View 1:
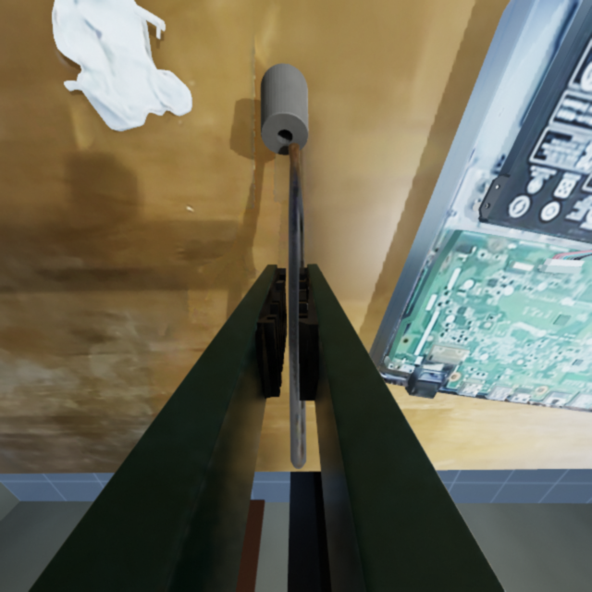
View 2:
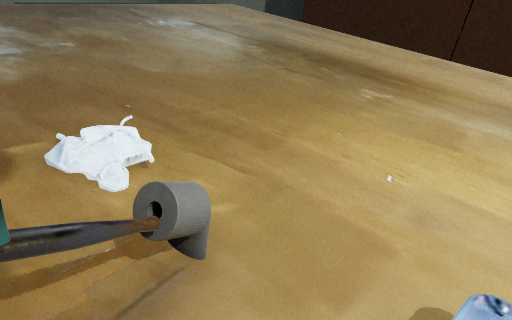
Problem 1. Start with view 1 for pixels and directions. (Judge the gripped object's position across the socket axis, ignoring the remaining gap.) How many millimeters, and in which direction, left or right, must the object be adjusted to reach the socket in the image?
4 mm, left

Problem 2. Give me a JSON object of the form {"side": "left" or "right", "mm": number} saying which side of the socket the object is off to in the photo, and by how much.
{"side": "right", "mm": 4}

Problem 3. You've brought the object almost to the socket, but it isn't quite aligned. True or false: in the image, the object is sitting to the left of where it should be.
False

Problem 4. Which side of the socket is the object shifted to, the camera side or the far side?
The far side, 2 mm.

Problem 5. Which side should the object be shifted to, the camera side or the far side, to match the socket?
The camera side, 2 mm.

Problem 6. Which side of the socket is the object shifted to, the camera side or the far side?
The far side, 2 mm.
